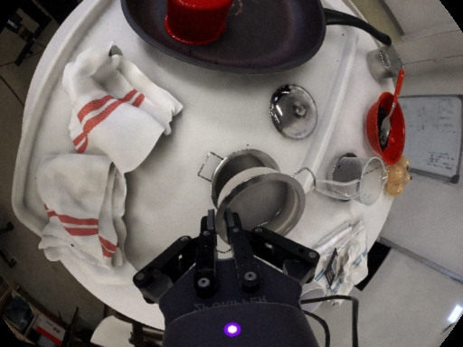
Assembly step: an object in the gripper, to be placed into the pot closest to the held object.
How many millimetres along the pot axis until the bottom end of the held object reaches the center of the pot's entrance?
Unclear from this far: roughly 10 to 35 mm. A closer look would help.

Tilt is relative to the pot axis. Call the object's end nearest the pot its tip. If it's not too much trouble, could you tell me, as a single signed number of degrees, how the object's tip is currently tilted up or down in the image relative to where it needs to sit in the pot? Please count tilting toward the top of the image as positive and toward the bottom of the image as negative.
+17°
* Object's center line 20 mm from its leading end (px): (260, 210)
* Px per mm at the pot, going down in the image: 0.8
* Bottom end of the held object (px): (254, 200)
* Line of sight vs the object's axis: 40°
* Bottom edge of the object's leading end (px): (249, 227)
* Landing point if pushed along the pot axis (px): (245, 194)

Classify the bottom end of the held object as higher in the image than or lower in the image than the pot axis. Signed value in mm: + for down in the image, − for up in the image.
8

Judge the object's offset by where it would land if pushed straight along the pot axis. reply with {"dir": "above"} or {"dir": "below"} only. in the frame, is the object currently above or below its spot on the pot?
{"dir": "below"}
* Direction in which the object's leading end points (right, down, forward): [-0.22, -0.44, 0.87]
